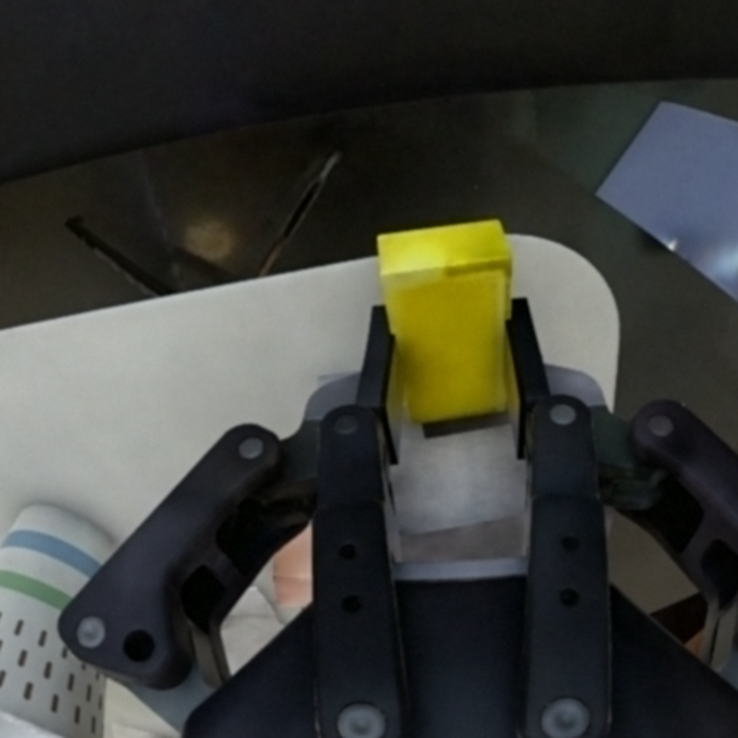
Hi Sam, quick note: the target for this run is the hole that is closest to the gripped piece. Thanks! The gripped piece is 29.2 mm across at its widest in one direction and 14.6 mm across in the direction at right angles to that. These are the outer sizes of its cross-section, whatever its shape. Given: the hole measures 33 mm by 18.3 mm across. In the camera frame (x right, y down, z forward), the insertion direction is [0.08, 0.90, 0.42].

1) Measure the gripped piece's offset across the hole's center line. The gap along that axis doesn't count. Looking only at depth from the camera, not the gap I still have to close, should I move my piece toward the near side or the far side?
Toward the near side.
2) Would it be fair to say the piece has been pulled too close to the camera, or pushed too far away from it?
pushed
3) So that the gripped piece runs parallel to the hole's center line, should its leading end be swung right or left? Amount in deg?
0 degrees
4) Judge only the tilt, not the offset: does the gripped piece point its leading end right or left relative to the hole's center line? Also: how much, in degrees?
0 degrees
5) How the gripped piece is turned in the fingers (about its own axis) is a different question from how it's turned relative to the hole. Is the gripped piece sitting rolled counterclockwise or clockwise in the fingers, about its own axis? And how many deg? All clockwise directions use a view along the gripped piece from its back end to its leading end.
6 degrees counterclockwise
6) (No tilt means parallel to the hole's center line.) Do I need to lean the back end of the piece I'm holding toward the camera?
No.
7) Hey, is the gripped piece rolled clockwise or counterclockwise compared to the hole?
clockwise
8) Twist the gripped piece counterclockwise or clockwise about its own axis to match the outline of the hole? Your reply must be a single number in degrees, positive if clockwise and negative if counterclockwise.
-4
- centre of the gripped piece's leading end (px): (454, 399)
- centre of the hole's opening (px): (473, 410)
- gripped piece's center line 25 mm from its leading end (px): (450, 346)
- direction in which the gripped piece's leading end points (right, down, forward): [0.08, 0.76, 0.64]
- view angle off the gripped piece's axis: 35 degrees
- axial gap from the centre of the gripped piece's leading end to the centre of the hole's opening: 4 mm
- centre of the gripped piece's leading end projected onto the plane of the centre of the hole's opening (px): (455, 408)
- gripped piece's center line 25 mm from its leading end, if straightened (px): (449, 331)
